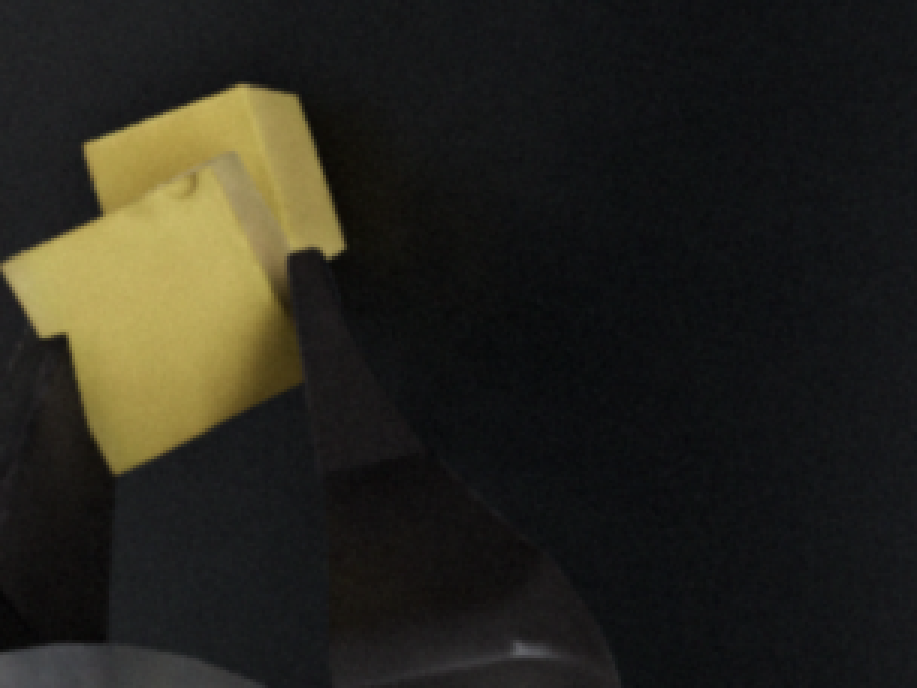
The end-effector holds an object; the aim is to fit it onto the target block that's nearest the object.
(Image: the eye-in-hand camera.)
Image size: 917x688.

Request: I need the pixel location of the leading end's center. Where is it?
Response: (199, 280)

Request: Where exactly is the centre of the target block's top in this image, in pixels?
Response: (185, 203)

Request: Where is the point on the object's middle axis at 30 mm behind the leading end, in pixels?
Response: (164, 317)

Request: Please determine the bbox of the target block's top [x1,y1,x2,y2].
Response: [80, 83, 297, 317]

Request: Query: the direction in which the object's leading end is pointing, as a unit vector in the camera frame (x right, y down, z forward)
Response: [0.11, -0.12, 0.99]

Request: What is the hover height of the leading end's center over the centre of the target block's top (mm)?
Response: 8.0 mm

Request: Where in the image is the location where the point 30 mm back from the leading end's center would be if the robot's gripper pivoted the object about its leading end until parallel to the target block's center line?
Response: (119, 302)

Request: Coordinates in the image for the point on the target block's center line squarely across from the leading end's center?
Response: (166, 204)

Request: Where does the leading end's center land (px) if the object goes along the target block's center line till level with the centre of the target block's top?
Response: (217, 276)

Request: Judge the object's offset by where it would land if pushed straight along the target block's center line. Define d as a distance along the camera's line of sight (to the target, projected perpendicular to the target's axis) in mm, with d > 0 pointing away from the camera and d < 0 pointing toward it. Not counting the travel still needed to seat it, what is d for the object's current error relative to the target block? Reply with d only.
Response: -3.7

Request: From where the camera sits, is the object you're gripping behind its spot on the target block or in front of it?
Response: In front

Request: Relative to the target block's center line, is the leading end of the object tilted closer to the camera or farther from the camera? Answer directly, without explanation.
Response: farther

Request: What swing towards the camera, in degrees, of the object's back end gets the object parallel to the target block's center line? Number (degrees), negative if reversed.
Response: -12

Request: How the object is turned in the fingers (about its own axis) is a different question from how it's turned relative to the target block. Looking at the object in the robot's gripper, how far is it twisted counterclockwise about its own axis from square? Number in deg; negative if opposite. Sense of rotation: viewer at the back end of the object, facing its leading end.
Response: 14

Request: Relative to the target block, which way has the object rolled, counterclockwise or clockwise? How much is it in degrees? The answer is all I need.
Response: counterclockwise, 11°

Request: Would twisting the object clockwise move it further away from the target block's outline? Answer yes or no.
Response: No
